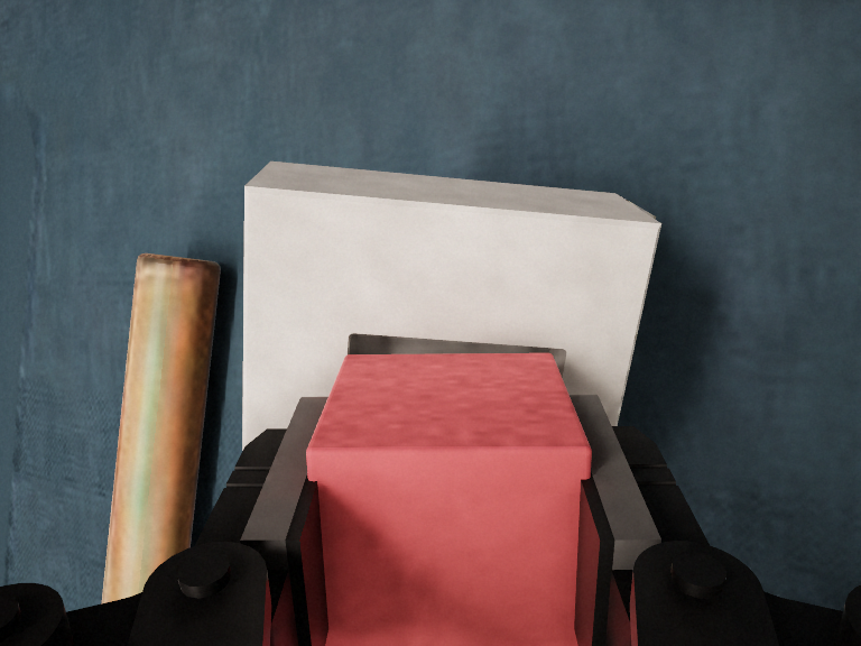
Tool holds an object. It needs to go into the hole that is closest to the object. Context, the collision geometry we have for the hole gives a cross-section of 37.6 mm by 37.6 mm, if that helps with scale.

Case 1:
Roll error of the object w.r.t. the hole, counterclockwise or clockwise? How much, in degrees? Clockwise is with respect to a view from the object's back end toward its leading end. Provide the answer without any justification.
counterclockwise, 7°
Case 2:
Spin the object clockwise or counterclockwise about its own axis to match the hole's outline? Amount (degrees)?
clockwise, 7°
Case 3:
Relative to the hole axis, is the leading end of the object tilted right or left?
right
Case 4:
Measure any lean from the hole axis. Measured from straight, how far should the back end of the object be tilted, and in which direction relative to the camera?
5°, away from the camera
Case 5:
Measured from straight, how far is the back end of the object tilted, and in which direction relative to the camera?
5°, toward the camera
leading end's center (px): (449, 446)
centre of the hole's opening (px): (447, 437)
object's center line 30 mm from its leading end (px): (449, 548)
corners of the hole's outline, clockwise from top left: (348, 332), (567, 349), (534, 529), (336, 519)
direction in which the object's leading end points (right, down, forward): [0.02, -0.30, 0.96]
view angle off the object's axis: 27°
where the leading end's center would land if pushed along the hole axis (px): (448, 438)
